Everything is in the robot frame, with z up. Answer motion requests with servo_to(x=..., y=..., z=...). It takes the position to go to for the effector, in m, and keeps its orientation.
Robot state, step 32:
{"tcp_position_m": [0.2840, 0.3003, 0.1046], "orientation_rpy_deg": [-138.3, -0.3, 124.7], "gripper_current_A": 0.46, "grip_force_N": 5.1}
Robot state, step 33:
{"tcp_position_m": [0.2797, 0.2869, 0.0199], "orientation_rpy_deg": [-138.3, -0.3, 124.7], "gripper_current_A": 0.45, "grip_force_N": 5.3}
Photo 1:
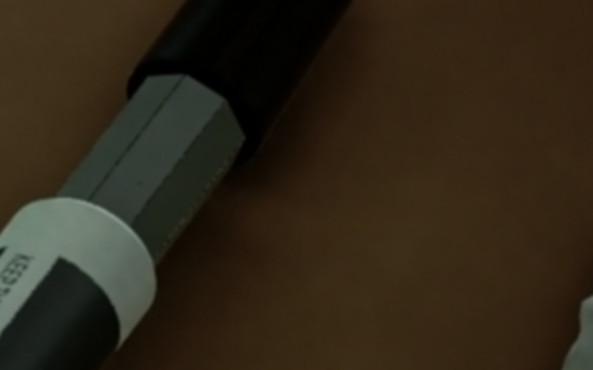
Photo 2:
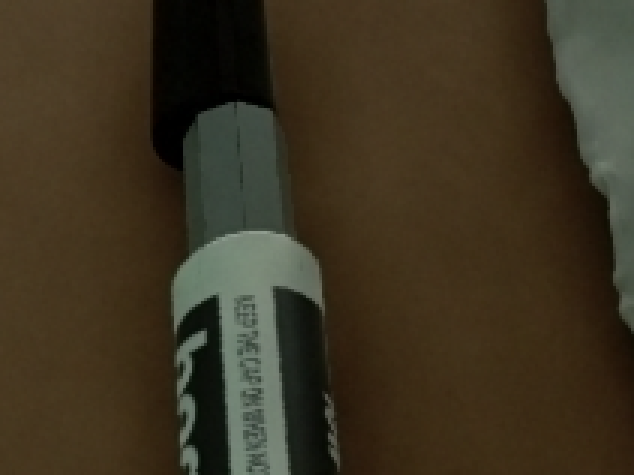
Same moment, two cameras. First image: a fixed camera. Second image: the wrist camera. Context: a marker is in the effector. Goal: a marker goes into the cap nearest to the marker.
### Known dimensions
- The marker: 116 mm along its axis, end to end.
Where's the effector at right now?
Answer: [0.2797, 0.2869, 0.0199]
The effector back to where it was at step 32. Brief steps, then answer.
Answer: Now at [0.2797, 0.2869, 0.0199]
Move by [0.0043, 0.0134, 0.0847]
x: 0.2797 + 0.0043 = 0.2840
y: 0.2869 + 0.0134 = 0.3003
z: 0.0199 + 0.0847 = 0.1046
Final answer: servo_to(x=0.2840, y=0.3003, z=0.1046)
